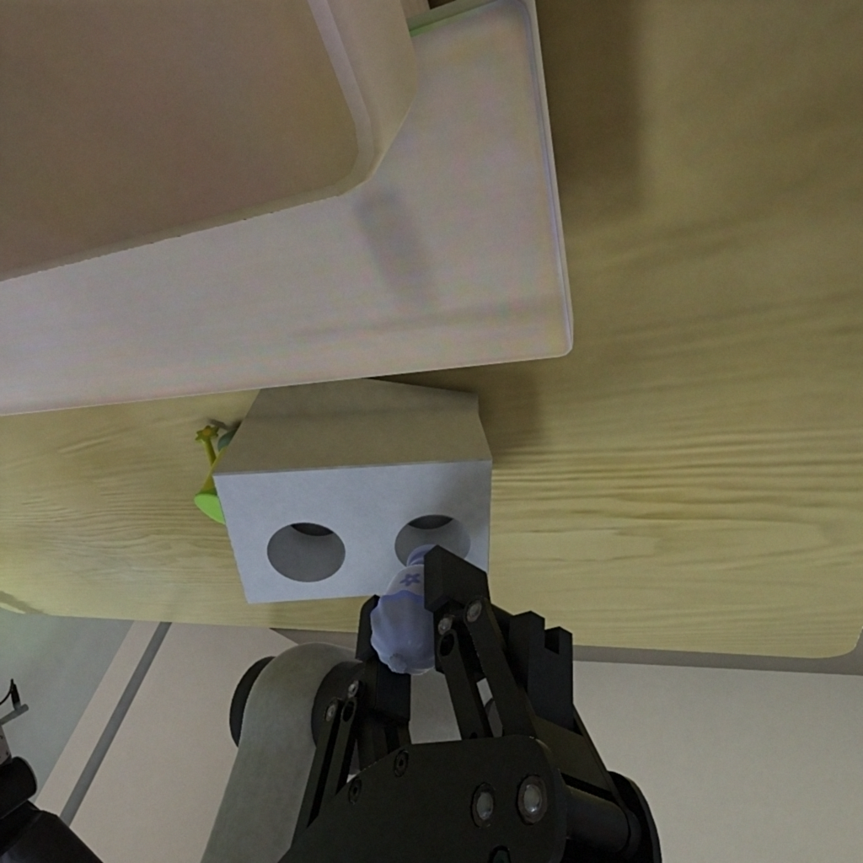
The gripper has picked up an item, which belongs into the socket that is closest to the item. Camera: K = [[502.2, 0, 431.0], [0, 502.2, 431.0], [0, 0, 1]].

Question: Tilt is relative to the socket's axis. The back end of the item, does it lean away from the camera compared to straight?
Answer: No
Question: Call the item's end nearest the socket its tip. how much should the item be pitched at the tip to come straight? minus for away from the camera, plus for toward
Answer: +8°
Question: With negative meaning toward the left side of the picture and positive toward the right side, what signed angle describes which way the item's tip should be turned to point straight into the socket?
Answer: -18°
